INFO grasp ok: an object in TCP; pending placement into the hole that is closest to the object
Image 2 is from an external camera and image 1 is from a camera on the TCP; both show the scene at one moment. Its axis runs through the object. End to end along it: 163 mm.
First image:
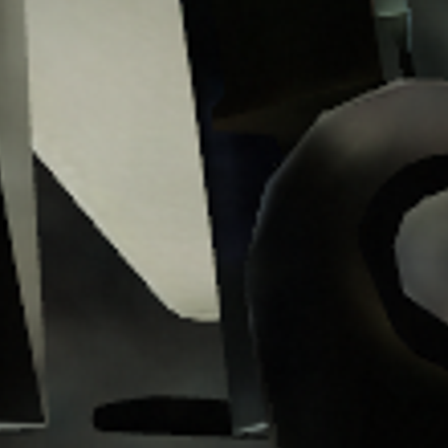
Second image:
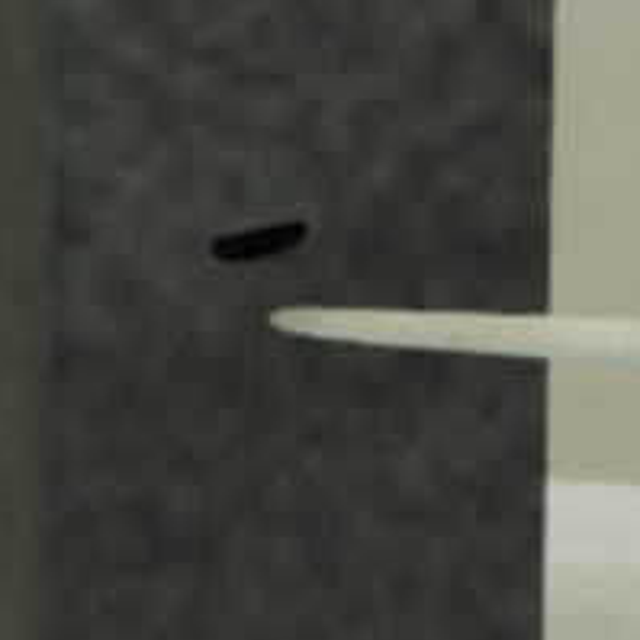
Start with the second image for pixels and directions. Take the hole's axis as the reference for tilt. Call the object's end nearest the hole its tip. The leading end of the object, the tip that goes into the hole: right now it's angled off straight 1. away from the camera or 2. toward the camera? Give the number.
2
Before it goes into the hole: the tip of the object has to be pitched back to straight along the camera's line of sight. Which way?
Away from the lens
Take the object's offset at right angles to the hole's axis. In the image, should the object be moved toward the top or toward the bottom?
Top
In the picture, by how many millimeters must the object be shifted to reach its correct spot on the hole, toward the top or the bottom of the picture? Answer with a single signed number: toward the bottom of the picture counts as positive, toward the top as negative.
-5.4 mm
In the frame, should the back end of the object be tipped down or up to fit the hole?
down
